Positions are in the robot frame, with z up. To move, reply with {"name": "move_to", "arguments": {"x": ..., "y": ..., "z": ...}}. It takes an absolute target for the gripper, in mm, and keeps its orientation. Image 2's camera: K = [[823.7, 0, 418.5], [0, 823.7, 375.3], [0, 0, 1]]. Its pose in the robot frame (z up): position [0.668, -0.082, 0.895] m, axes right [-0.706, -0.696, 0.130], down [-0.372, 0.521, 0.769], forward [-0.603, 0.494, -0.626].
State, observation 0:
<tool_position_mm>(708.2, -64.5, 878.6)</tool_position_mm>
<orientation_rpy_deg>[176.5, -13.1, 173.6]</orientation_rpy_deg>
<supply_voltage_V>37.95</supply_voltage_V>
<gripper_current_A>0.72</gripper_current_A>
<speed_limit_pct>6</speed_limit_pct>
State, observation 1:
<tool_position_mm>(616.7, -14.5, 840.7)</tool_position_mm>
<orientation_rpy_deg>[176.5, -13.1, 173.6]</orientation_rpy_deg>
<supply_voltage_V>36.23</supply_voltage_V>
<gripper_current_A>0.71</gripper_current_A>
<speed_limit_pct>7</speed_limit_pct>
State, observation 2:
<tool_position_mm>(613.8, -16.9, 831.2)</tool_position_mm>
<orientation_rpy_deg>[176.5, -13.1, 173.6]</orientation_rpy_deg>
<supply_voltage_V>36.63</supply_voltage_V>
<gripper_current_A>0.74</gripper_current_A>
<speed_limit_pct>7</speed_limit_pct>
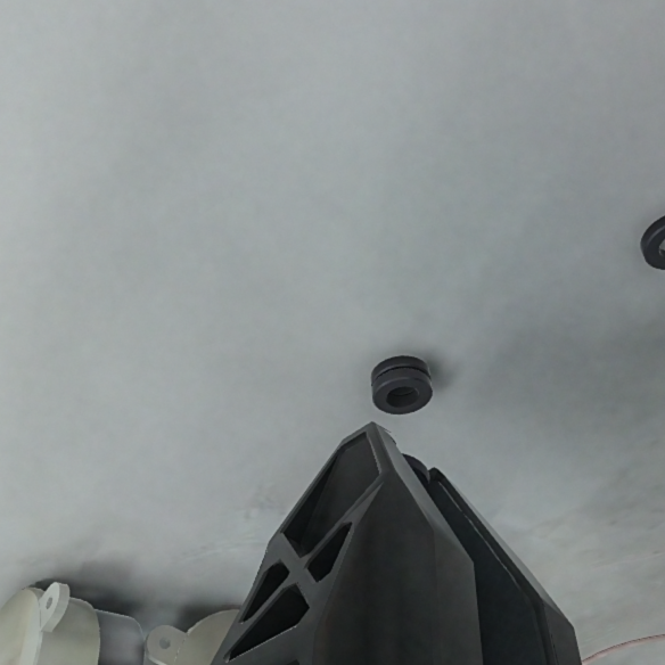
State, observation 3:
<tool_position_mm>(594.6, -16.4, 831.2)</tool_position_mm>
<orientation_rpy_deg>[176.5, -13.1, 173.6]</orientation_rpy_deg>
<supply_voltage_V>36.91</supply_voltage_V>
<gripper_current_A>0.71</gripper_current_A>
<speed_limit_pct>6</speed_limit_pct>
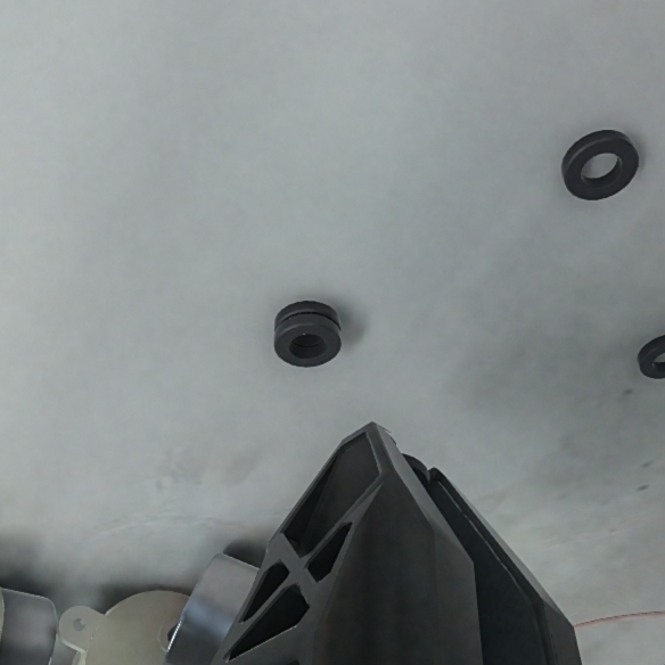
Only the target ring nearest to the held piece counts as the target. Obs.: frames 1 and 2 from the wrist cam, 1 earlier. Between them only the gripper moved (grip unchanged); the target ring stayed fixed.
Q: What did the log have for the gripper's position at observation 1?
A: (616.7, -14.5, 840.7)

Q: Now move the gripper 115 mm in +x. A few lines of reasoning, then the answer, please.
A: Now at (594.6, -16.4, 831.2)
Move by (115.0, 0.0, 0.0)
x: 594.6 + 115.0 = 709.6
y: -16.4 + 0.0 = -16.4
z: 831.2 + 0.0 = 831.2
Answer: {"name": "move_to", "arguments": {"x": 709.6, "y": -16.4, "z": 831.2}}
